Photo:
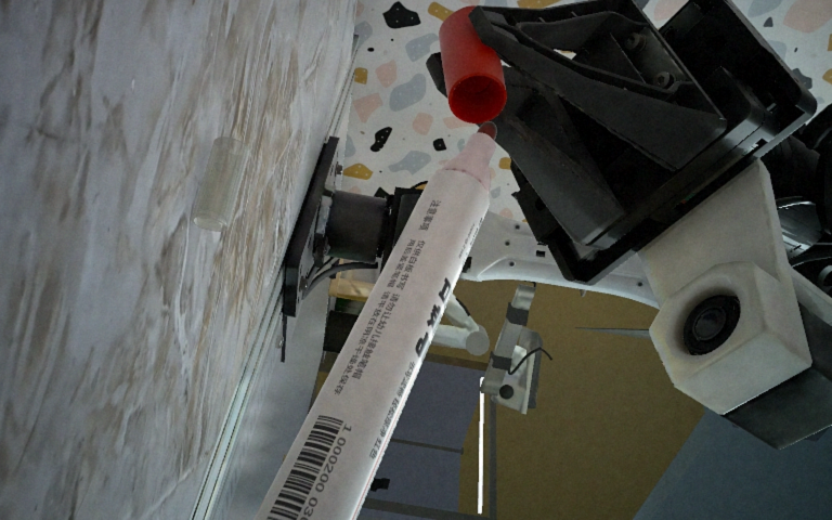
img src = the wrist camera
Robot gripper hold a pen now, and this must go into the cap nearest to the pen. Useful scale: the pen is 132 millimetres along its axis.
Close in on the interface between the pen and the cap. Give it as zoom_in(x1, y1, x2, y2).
zoom_in(400, 30, 580, 210)
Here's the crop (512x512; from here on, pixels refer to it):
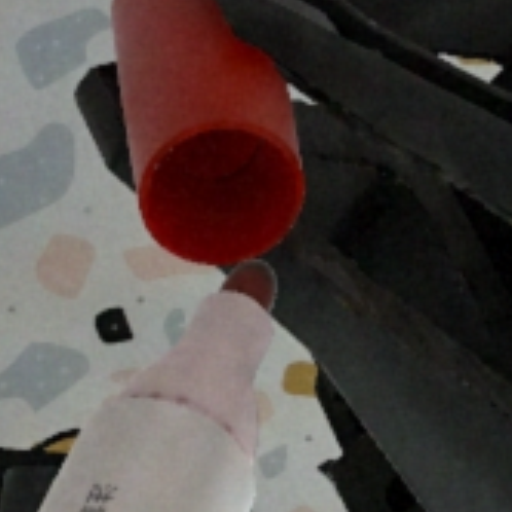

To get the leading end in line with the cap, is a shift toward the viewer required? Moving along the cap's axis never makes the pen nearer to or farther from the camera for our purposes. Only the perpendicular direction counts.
Yes

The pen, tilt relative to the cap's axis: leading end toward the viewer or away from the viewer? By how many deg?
3.5° toward

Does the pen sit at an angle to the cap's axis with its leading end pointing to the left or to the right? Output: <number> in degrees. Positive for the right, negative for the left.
22.9

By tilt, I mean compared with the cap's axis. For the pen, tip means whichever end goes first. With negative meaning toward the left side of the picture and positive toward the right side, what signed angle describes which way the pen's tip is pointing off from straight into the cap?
+22.9°

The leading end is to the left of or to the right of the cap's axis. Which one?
Right

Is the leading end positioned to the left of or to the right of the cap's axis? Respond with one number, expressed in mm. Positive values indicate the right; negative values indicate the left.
2.6

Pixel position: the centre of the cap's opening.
(221, 195)

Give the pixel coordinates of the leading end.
(260, 266)

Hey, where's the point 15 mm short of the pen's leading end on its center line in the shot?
(209, 375)

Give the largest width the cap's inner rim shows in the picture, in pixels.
145

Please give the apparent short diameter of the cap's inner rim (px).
124

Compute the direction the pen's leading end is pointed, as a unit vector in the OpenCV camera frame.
[0.35, -0.74, 0.57]

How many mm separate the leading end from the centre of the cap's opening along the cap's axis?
9.5 mm

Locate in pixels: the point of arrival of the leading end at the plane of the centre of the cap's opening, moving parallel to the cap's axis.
(251, 209)

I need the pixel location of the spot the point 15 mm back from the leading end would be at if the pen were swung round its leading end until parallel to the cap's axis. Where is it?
(277, 364)
